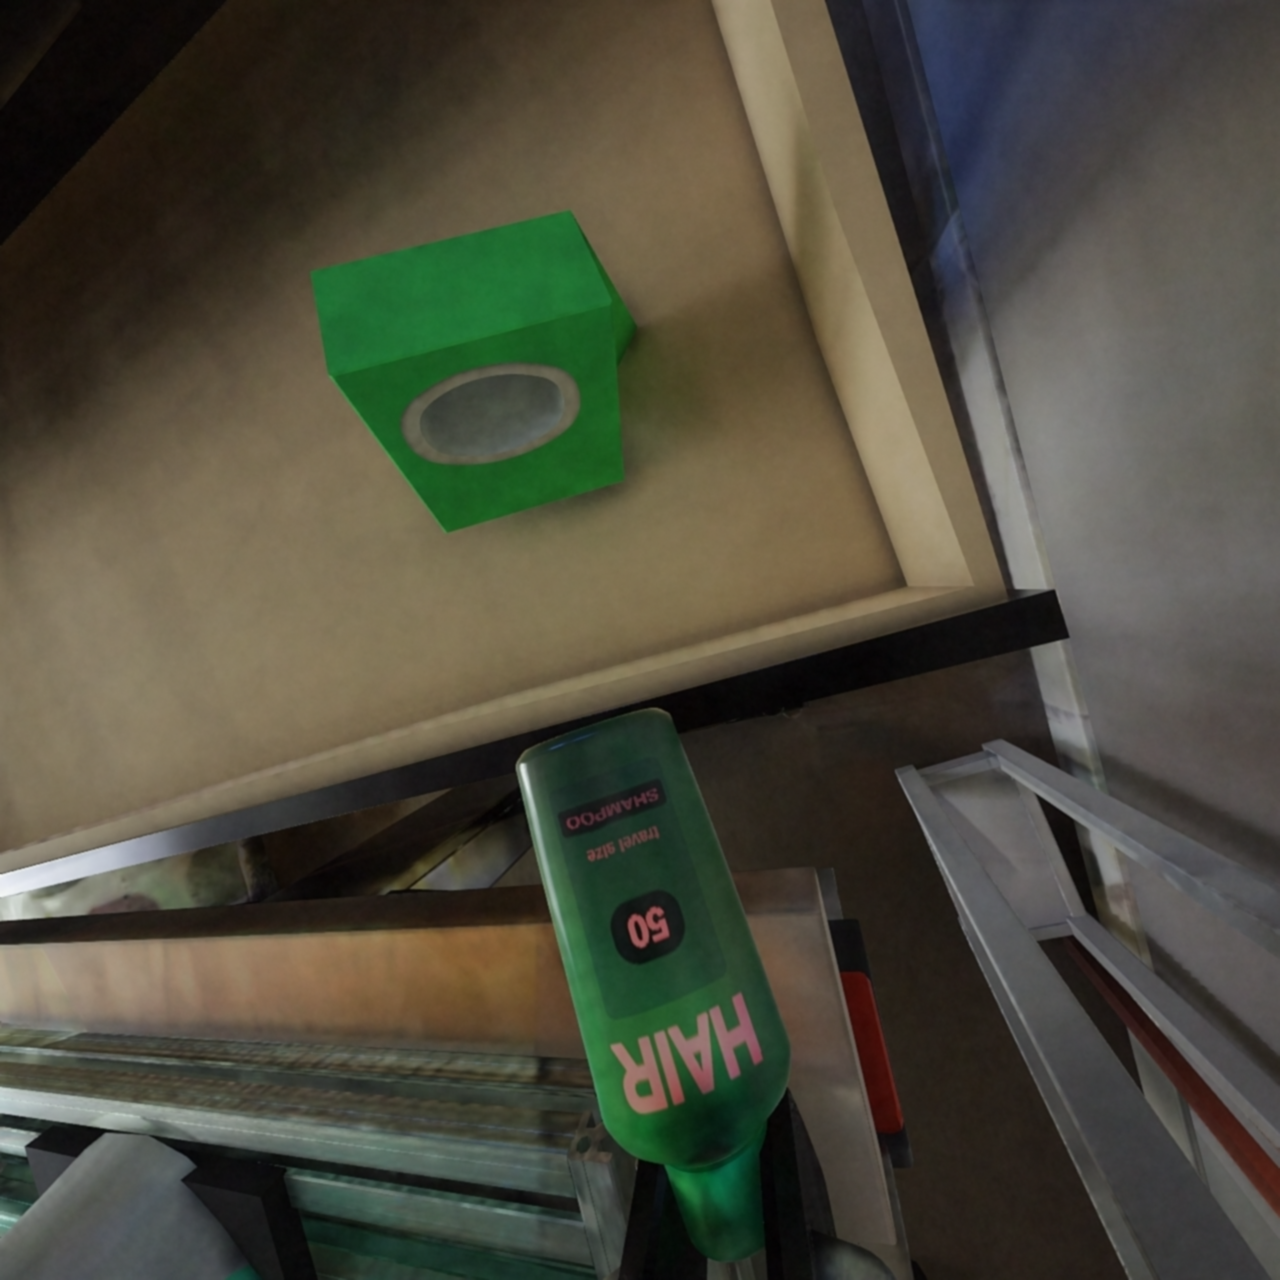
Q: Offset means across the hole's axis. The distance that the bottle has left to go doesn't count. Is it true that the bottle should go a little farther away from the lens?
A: No

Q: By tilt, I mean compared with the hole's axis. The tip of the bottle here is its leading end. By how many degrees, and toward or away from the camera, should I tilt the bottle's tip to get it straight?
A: 4 degrees, away from the camera.
